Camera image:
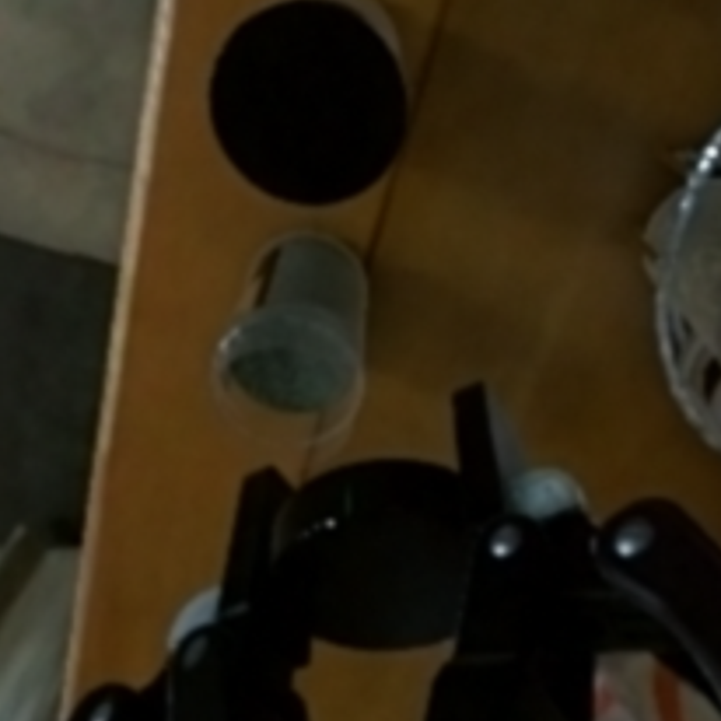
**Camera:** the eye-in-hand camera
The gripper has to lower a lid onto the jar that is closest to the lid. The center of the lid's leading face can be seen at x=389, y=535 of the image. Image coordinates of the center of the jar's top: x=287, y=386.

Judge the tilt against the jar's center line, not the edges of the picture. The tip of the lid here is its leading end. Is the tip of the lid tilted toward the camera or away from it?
toward

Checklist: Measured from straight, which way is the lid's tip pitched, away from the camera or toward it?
The tip is pitched 11° toward the camera.

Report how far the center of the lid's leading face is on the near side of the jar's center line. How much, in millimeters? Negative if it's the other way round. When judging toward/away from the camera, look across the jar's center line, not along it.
15.0

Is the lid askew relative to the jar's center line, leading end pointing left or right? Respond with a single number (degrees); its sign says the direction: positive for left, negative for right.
2

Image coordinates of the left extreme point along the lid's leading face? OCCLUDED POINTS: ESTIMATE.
x=274, y=529

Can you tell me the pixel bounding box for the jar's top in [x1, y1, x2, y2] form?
[210, 317, 362, 448]

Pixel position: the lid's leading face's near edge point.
x=405, y=457

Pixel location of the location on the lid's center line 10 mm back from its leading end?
x=390, y=578

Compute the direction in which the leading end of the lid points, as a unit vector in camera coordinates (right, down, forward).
[-0.05, -0.65, 0.76]

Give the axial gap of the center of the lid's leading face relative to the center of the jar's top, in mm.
78.7

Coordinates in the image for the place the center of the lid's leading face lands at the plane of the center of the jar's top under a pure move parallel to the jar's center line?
x=387, y=350
